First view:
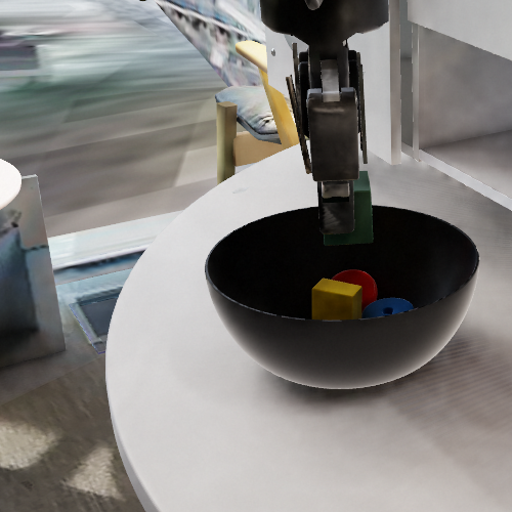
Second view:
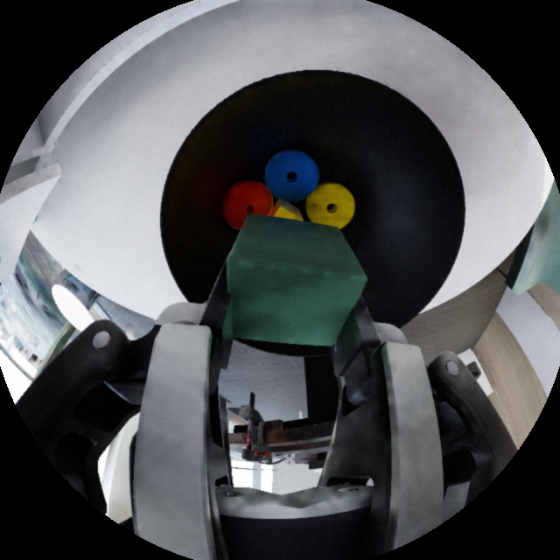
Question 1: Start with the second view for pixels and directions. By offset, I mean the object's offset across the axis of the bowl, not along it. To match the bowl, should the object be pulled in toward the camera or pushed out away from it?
Pushed out

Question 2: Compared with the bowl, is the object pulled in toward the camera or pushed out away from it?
Pulled in

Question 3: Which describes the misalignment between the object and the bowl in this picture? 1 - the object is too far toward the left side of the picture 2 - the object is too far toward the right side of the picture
1
